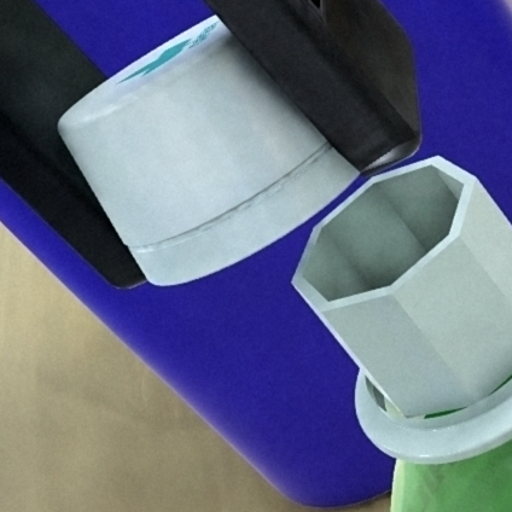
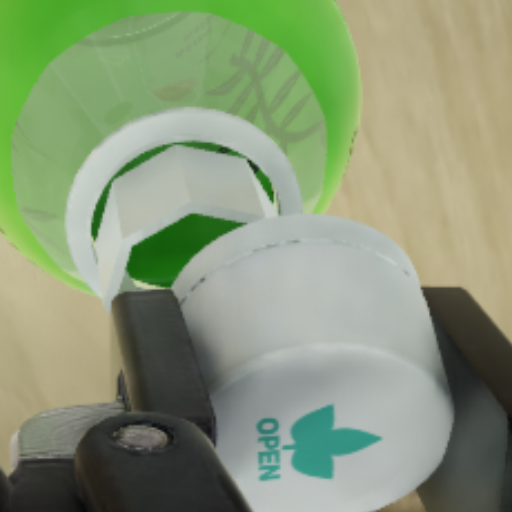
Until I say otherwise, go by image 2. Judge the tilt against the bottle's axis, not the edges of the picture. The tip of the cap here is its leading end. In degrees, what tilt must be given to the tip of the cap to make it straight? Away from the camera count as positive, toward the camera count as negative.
+13.2°
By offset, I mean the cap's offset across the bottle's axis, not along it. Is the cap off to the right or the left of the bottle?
It's off to the right.
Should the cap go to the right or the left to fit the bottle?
It should go to the left.
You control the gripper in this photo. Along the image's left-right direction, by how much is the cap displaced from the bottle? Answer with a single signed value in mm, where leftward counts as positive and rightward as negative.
-9.6 mm
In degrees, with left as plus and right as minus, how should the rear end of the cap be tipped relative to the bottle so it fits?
-5.2°
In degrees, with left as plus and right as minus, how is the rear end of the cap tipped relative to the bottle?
+5.2°
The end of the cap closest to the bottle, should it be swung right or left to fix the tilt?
It should be swung left.
